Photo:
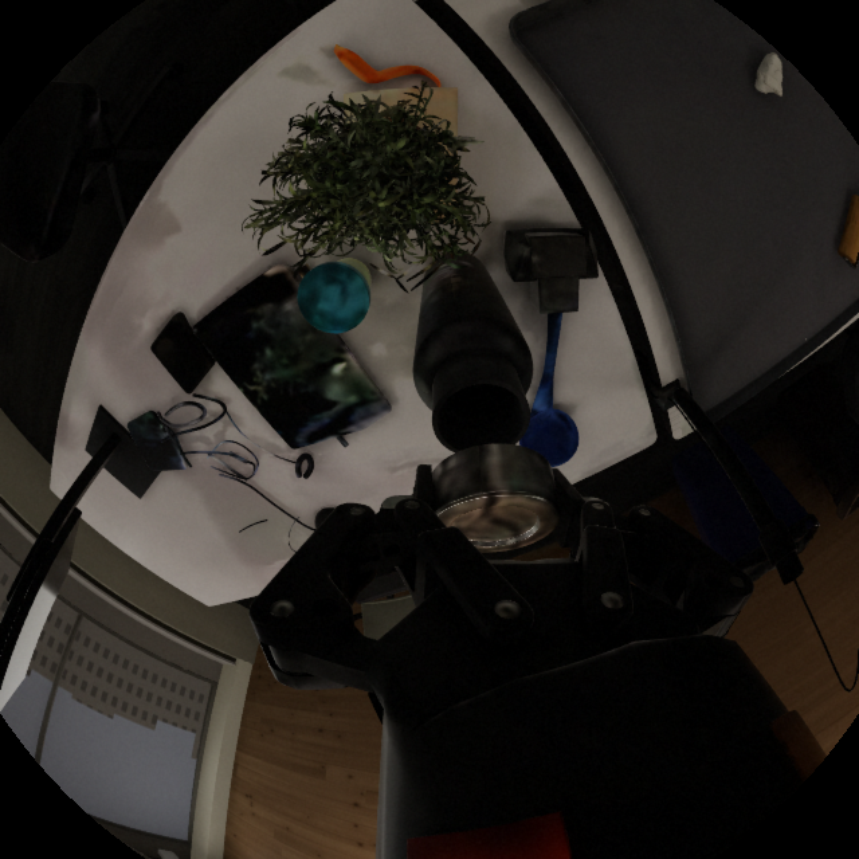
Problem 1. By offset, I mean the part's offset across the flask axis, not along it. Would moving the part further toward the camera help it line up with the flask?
Yes
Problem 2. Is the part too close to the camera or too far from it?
Too far
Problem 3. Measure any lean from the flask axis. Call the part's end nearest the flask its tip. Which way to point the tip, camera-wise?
Away from the camera.
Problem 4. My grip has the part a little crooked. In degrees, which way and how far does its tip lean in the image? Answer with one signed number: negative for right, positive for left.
-3°
